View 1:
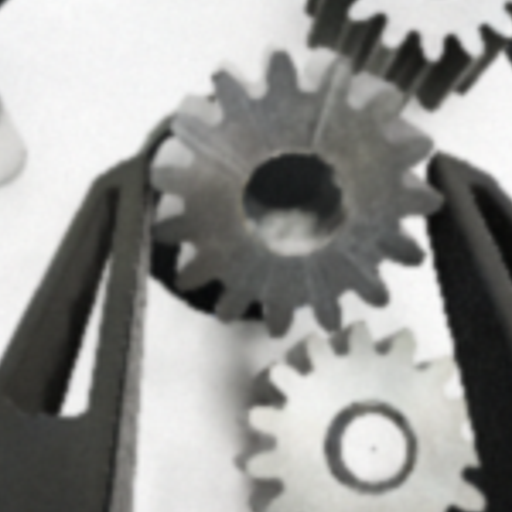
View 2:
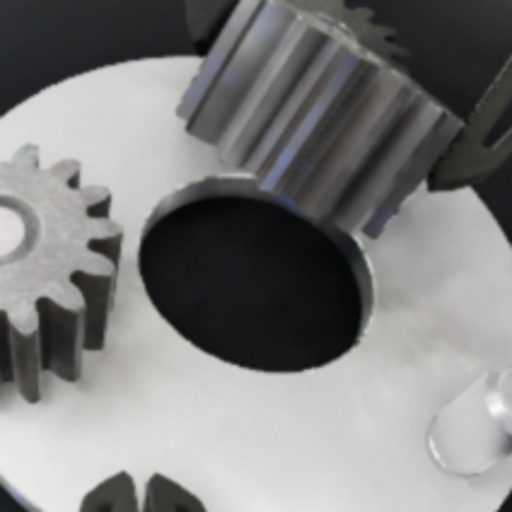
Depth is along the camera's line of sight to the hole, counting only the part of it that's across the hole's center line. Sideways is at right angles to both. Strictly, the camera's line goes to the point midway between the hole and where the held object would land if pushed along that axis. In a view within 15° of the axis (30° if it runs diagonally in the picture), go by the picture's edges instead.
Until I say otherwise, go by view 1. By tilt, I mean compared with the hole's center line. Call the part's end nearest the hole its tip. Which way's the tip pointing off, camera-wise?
Away from the camera.

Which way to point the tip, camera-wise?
Toward the camera.

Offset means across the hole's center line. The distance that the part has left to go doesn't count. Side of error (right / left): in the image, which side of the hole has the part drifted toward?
Right

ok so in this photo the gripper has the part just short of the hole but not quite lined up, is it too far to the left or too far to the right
too far to the right

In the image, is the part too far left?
No
